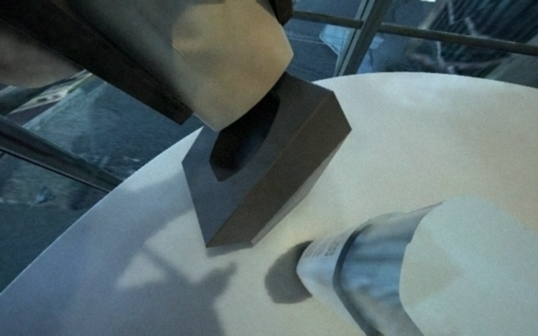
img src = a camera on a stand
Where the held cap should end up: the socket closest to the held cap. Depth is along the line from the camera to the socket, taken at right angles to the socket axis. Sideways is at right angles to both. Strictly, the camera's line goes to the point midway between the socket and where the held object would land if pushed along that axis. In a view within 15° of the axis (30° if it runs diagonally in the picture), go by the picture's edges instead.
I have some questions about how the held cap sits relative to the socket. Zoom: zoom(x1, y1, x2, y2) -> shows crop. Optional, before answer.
zoom(100, 0, 390, 290)
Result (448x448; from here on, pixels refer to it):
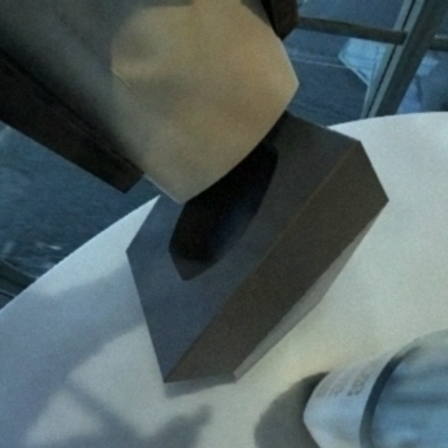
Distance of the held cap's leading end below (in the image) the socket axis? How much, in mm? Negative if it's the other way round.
-18.0
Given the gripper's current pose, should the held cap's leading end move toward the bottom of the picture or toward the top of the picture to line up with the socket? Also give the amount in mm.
18.0 mm down
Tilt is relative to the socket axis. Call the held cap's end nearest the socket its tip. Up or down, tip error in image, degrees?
Down 13°
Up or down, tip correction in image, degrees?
Up 13°
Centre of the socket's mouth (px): (215, 207)
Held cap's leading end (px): (227, 139)
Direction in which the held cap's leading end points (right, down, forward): [0.51, 0.46, 0.73]
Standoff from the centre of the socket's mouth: 5.9 mm
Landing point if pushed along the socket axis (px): (241, 151)
